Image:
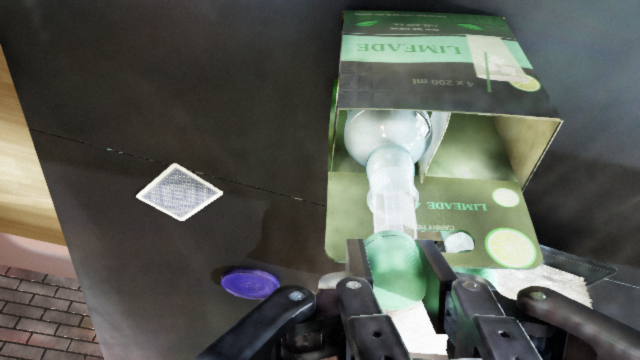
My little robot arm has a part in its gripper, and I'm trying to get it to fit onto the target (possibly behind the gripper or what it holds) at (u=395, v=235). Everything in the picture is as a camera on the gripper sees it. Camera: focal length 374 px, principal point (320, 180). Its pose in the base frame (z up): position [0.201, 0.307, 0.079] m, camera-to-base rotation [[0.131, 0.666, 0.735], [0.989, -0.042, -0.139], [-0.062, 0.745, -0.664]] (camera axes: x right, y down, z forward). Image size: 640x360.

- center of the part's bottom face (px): (388, 250)
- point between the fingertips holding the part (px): (387, 259)
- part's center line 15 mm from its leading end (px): (393, 276)
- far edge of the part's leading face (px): (390, 269)
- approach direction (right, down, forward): [0.06, -0.75, 0.66]
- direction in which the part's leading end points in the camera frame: [0.01, -0.56, 0.83]
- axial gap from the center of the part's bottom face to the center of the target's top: 8.1 mm
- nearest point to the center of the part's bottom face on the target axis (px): (396, 250)
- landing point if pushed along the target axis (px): (387, 235)

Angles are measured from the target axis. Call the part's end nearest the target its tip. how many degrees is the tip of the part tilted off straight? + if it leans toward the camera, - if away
-13°

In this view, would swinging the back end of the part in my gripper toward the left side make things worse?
No

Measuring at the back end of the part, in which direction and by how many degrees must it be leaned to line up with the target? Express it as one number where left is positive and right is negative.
+6°

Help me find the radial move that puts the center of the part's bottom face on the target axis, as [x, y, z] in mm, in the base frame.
[0.0, 3.9, 0.0]

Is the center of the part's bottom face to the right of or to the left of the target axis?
left

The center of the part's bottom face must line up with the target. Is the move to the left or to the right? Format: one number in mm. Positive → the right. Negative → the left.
+3.9

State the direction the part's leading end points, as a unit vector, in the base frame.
[0.23, -0.09, -0.97]

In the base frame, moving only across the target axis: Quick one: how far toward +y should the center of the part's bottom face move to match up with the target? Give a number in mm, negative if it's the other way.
+3.9
